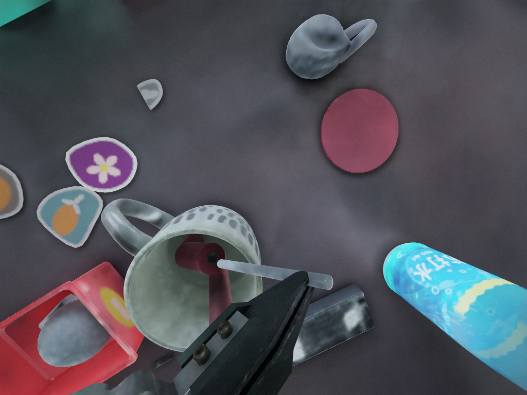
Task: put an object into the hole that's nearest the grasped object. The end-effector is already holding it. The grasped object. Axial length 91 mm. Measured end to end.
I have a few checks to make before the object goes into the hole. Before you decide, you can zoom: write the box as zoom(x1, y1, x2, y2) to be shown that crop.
zoom(180, 200, 280, 300)
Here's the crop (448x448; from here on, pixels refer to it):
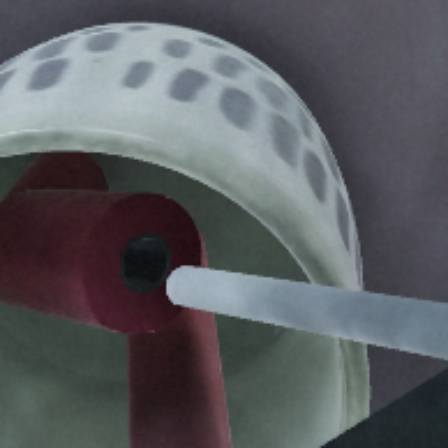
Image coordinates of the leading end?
(180, 285)
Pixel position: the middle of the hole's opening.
(145, 262)
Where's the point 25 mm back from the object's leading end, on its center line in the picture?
(270, 300)
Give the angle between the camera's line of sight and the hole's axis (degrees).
32
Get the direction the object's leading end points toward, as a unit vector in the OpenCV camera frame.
[-0.68, 0.13, 0.72]
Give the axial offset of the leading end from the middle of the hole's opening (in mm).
8.3
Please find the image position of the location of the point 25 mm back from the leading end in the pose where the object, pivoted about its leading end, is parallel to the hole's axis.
(273, 300)
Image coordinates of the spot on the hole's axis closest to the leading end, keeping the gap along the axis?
(171, 266)
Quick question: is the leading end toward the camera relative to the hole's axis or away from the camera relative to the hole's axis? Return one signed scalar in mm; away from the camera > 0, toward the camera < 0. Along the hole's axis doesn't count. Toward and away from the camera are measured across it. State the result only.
2.6
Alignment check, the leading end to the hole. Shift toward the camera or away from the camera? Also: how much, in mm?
2.6 mm toward
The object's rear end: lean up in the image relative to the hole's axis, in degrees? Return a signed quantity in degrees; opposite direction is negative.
0
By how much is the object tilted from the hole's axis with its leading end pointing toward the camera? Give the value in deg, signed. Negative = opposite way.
-1
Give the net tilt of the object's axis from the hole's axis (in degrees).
1
